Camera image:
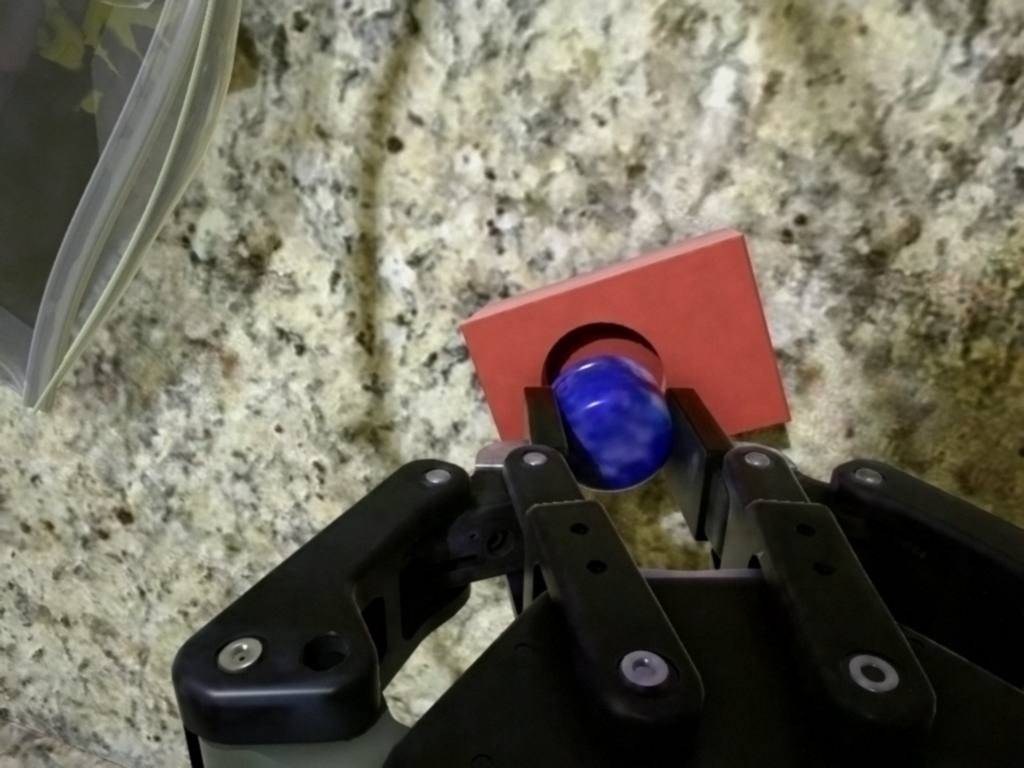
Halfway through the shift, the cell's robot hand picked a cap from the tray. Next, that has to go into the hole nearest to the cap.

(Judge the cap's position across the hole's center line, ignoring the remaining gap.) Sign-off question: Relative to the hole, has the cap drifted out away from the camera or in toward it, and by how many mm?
Out away from the camera, 3.3 mm

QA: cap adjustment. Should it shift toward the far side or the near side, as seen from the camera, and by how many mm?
Near side, 3.3 mm

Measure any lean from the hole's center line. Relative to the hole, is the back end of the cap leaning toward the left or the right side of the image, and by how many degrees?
Toward the right side, 12.2 degrees

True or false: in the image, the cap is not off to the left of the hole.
True

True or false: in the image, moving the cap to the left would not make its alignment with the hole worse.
True

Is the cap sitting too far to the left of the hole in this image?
No

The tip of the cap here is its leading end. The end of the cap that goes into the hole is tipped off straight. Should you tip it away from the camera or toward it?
away

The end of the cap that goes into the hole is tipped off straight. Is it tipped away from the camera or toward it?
toward
